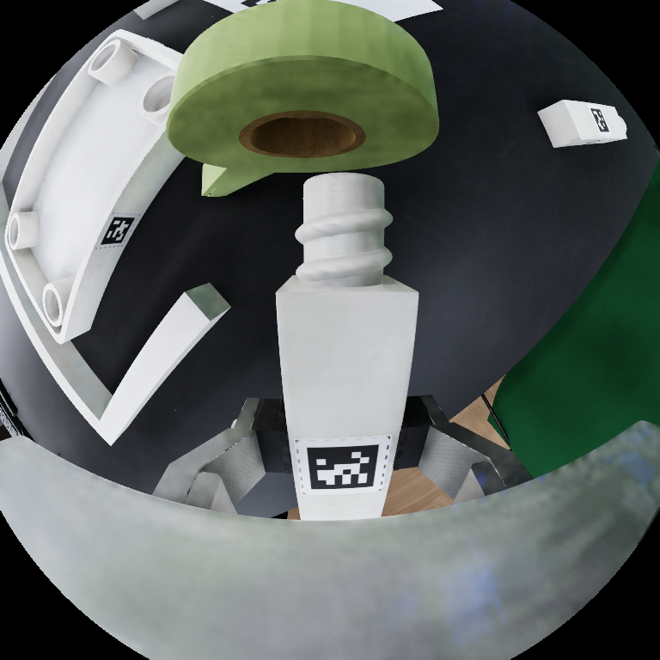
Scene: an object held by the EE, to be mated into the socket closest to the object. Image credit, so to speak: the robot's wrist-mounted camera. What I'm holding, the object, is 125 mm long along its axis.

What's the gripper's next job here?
Shift the object 11 mm left and 5 mm away from the camera. Then slide it straight in.
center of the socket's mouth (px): (302, 139)
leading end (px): (343, 181)
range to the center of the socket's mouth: 7.8 cm
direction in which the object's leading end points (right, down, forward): [0.00, -0.95, -0.32]
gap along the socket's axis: 14 mm
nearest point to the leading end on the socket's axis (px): (301, 186)
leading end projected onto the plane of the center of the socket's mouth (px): (343, 132)
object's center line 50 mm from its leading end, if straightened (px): (342, 366)
